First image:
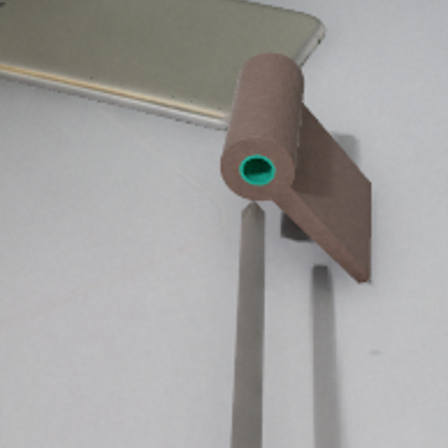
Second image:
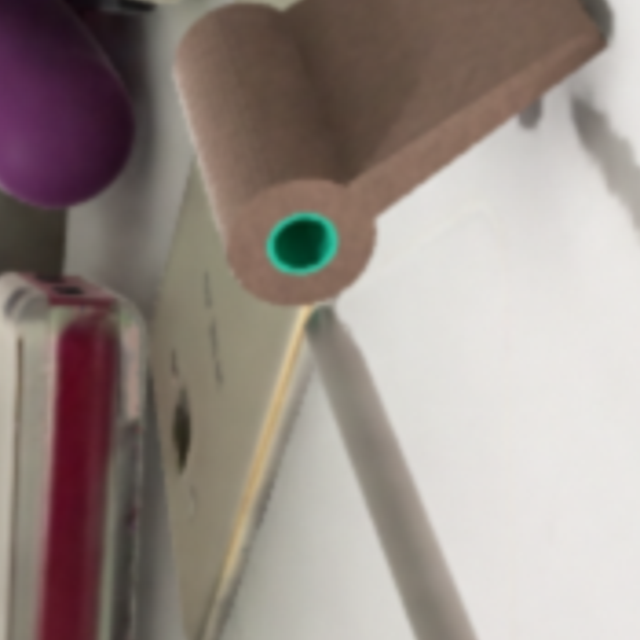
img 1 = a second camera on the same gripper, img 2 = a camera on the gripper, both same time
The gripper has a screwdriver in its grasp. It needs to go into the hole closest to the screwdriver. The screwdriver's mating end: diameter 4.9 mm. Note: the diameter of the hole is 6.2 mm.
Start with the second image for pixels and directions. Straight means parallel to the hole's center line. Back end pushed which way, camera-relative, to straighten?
Away from the camera.
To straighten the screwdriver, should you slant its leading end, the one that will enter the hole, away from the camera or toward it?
toward
